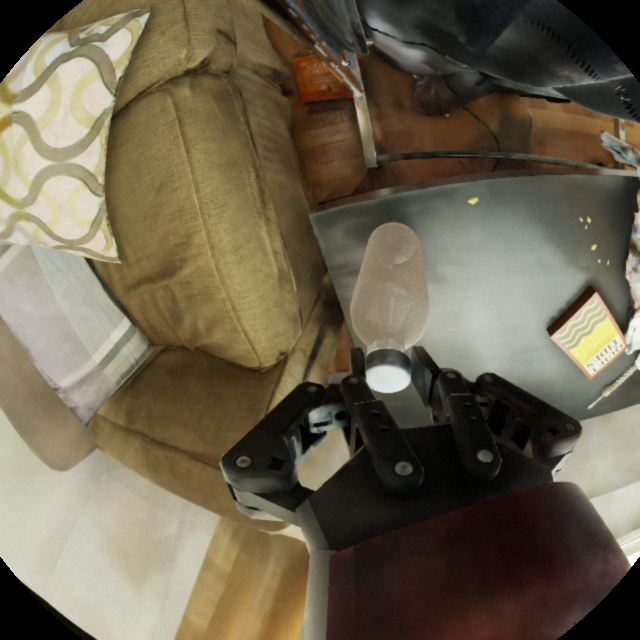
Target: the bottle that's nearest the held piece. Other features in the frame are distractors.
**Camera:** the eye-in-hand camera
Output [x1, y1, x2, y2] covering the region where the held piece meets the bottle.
[340, 320, 440, 420]
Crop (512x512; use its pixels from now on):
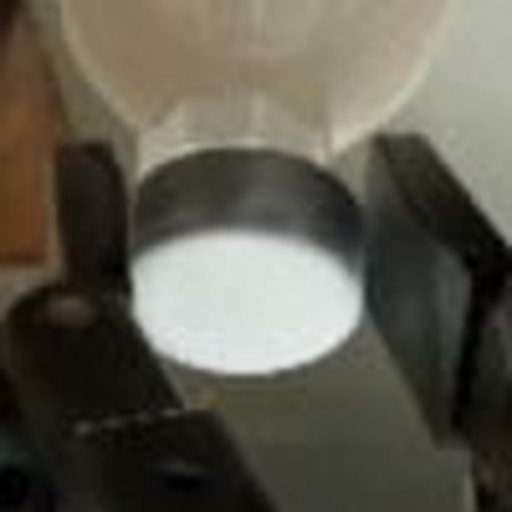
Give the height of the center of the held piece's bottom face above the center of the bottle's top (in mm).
2.2 mm
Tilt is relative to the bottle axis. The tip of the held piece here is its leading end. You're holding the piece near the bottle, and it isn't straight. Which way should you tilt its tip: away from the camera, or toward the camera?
away
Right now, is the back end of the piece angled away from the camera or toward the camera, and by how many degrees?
Away from the camera, 5 degrees
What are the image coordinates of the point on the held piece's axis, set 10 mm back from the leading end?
(237, 289)
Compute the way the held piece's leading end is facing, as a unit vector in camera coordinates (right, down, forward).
[0.24, -0.67, 0.71]
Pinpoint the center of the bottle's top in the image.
(230, 210)
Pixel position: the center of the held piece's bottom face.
(244, 224)
